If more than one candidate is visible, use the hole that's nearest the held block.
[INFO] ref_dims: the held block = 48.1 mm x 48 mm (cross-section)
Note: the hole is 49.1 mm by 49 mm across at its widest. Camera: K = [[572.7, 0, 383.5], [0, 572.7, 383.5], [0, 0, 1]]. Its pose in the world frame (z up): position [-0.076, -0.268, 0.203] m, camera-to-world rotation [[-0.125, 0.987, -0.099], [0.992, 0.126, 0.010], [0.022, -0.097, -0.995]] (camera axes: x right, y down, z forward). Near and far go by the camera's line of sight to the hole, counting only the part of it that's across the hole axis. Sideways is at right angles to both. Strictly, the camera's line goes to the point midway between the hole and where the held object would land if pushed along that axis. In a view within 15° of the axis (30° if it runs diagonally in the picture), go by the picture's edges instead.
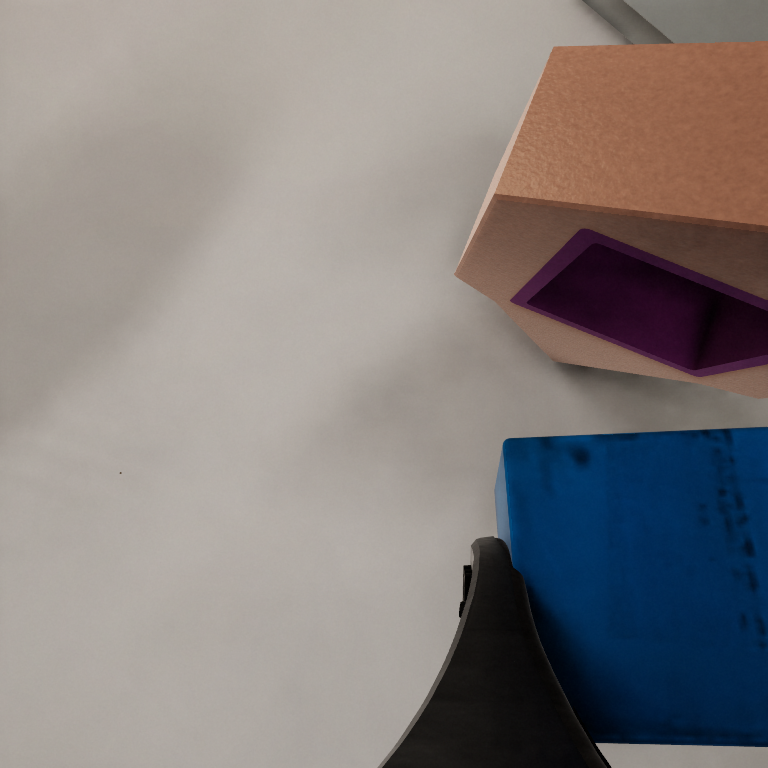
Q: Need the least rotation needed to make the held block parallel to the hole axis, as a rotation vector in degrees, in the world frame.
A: [4, 15, -22]

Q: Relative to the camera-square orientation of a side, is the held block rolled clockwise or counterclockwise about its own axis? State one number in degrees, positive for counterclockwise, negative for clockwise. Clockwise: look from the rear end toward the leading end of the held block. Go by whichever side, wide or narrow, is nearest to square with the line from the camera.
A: -14

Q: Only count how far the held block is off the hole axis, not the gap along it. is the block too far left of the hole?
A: no

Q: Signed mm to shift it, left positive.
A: 2.0 mm

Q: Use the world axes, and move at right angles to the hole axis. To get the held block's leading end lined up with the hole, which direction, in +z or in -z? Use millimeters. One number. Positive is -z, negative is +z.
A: +5.7

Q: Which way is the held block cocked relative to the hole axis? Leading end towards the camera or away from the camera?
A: Away

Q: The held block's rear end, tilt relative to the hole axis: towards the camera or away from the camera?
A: Towards

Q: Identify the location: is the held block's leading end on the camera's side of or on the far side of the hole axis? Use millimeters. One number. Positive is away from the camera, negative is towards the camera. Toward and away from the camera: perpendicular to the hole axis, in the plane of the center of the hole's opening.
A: -5.3

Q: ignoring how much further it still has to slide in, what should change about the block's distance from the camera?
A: make it farther

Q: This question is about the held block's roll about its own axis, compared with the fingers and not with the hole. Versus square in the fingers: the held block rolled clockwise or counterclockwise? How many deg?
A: 6° counterclockwise

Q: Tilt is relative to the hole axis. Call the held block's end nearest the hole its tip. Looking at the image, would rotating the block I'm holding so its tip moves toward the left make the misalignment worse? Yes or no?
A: Yes

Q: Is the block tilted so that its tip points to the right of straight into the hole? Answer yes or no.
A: no

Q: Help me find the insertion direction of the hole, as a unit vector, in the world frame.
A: [-0.97, 0.26, 0.00]

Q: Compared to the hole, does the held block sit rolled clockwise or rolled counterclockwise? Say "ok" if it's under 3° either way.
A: Counterclockwise

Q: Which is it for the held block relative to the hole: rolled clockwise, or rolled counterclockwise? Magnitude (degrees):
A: 13° counterclockwise
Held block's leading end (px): (610, 461)
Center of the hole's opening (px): (652, 317)
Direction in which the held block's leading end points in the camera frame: [-0.01, -0.93, 0.36]
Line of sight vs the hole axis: 70°
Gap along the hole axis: 35.3 mm
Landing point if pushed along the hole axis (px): (664, 312)
